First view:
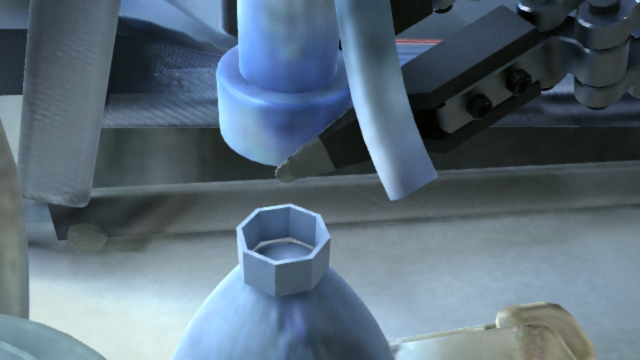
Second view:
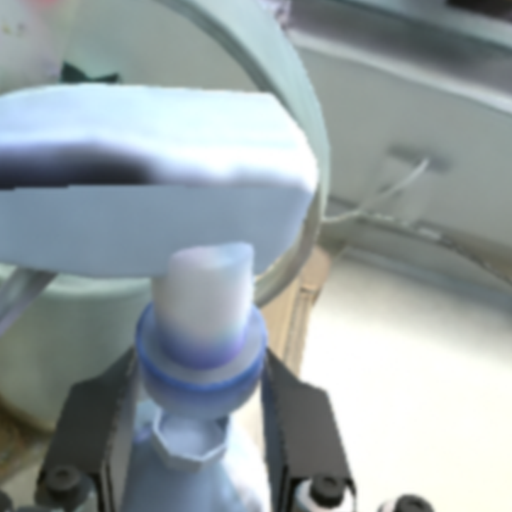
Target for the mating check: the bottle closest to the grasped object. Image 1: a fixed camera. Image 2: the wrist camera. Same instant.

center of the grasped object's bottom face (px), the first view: [286, 124]
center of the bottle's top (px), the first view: [283, 232]
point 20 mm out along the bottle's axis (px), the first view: [283, 174]
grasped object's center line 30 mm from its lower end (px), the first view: [289, 8]
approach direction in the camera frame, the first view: [-0.03, 0.82, 0.57]
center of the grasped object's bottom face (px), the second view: [200, 365]
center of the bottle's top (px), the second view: [193, 422]
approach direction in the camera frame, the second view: [-0.13, 0.49, 0.86]
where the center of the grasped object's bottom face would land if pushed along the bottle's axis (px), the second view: [185, 421]
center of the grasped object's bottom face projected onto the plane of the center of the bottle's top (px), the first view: [286, 238]
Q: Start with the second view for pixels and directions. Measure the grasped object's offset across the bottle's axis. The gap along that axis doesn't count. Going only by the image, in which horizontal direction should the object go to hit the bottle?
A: Rightward
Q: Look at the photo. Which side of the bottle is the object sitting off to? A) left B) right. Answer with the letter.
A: A
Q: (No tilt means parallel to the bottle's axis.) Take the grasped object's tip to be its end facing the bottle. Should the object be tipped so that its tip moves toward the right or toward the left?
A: Its tip should move toward the left.
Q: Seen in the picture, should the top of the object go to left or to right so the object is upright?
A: right
